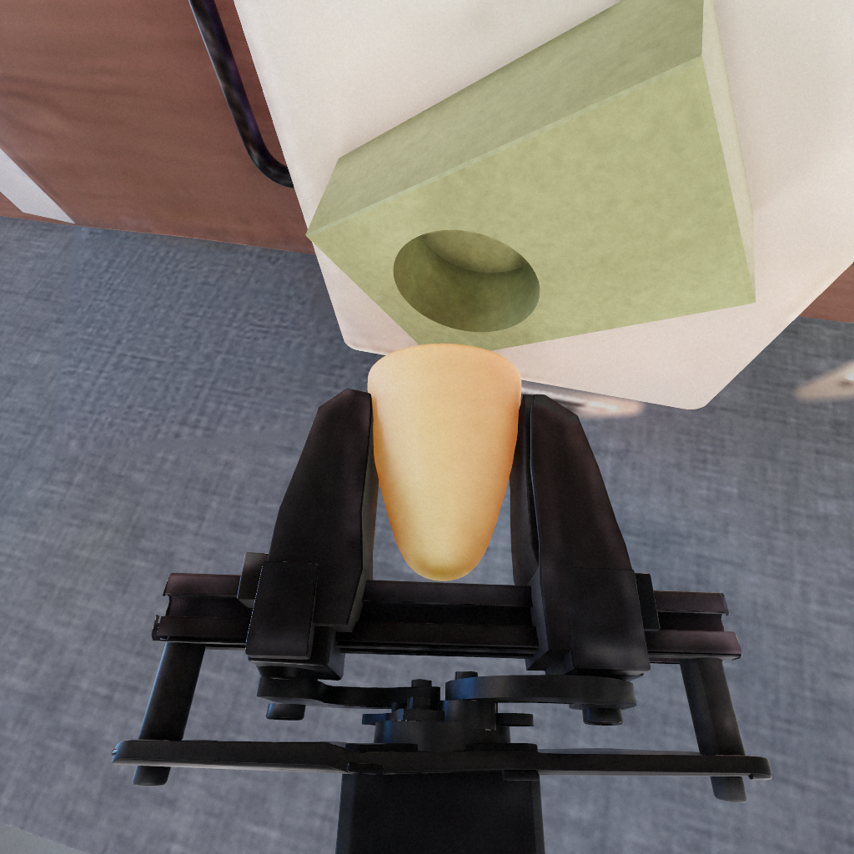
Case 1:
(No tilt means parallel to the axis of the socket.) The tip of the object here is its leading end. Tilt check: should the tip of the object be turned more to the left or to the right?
right

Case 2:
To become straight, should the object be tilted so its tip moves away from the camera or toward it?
It should be tilted so its tip moves away from the camera.

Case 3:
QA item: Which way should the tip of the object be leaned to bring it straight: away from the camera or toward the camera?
The tip should be leaned 2° away from the camera.

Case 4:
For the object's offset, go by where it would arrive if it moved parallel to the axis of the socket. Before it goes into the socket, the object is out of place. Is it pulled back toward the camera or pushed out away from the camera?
Pushed out
